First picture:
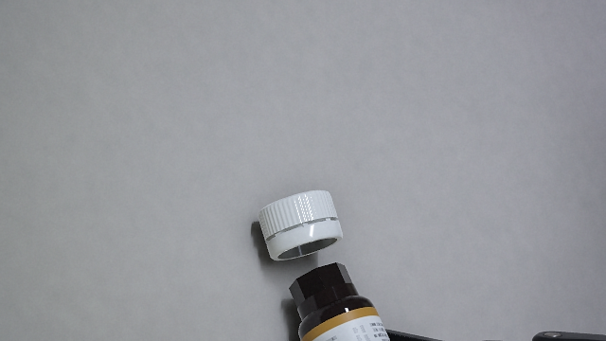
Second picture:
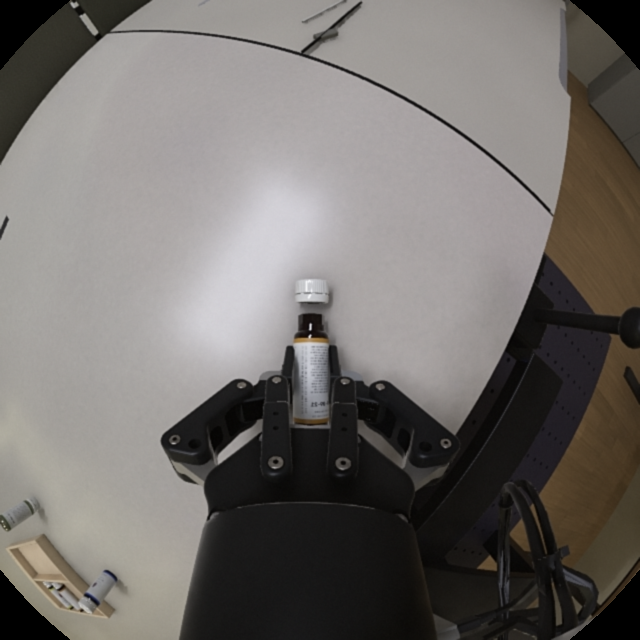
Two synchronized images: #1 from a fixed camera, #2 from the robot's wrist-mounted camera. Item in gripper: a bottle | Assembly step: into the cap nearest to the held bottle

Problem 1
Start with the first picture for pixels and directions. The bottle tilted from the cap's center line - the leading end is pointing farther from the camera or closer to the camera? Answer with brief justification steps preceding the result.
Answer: Leading end at (316, 276)
10 mm back along its center line: (329, 306)
If it were straight, that would be at (326, 308)
The difference has a component of 0.5 px closer to the camera
At about 0.5 px/mm, that's 0.5 / 0.5 = 1.0 mm
Its rear end leans asin(1.0 / 10) = 6° that way, so its leading end points farther from the camera
So: farther

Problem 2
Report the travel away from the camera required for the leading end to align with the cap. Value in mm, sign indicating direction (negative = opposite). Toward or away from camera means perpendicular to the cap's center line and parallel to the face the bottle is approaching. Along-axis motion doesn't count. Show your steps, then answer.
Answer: The first picture: leading end at (316, 276), cap at (307, 248)
The second picture: leading end at (311, 315), cap at (311, 302)
Let g be the gap along the axis, d the offset away from the first picture's camera, and s the offset to the right in the first picture
s ≈ 0.1 mm
In the first picture it looks 8.7 mm out along the axis: 0.99 g + 0.17 d = 8.7
In the second picture it looks -0.1 mm across the axis (right is positive): 0.69 d + 0.72 s = -0.1
Solving: g = 8.8 mm, d = -0.2 mm
So: 0.2

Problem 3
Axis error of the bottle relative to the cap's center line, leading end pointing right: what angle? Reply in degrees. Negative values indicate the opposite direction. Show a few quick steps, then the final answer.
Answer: Leading end at (316, 276)
10 mm back along its center line: (329, 306)
If it were straight, that would be at (326, 308)
The difference has a component of 3.9 px right
At about 3.39 px/mm, that's 3.9 / 3.39 = 1.2 mm
Its rear end leans asin(1.2 / 10) = 7° that way, so its leading end points left
So: -7
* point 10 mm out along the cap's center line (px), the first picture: (317, 280)
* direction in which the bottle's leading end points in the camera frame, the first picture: [-0.39, -0.87, 0.31]
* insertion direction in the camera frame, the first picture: [-0.29, -0.93, 0.20]
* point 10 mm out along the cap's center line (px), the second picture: (311, 317)
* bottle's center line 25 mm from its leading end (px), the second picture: (311, 352)
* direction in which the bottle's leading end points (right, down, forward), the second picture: [0.00, -0.99, 0.17]
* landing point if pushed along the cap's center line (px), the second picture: (311, 302)
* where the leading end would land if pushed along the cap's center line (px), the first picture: (307, 248)

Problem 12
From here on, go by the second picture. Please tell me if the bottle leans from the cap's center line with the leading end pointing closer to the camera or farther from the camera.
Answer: farther

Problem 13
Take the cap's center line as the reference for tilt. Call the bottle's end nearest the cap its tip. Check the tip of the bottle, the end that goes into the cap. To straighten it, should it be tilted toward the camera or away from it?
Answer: Toward the camera
